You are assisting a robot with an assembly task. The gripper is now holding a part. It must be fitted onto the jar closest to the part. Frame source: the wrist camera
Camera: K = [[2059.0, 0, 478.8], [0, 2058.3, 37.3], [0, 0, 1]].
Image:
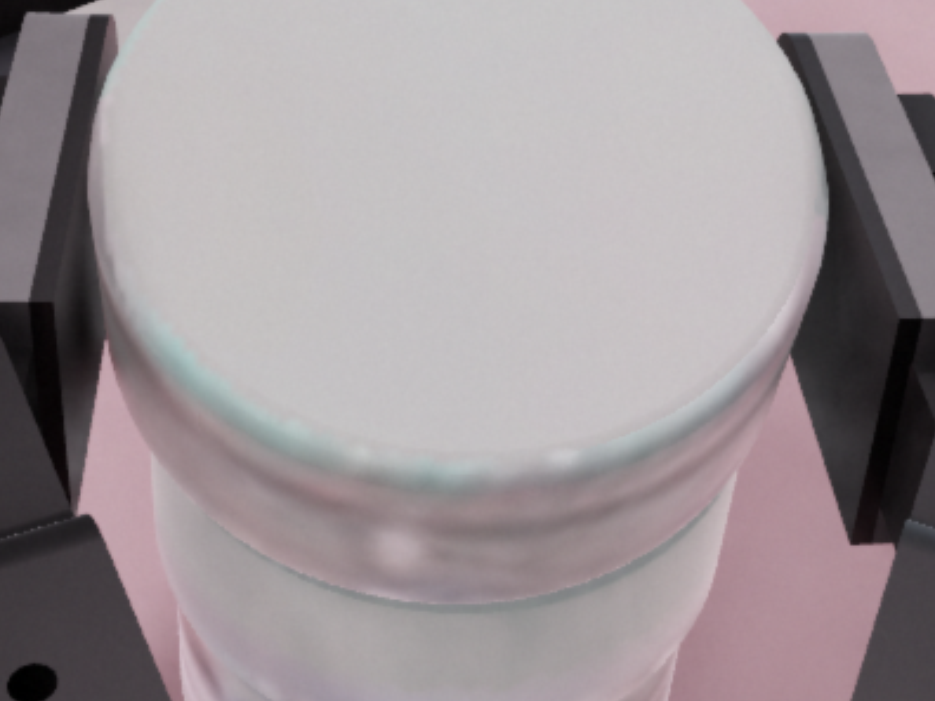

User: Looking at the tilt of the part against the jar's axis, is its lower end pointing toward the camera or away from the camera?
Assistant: away

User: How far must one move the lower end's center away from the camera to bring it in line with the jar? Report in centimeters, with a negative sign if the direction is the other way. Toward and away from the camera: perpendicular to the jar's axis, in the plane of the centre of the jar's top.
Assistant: +0.02
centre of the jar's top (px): [450, 359]
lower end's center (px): [447, 285]
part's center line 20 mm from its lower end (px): [463, 140]
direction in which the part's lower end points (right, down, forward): [-0.07, 0.63, 0.77]
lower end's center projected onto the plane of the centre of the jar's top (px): [441, 360]
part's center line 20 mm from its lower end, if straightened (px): [463, 100]
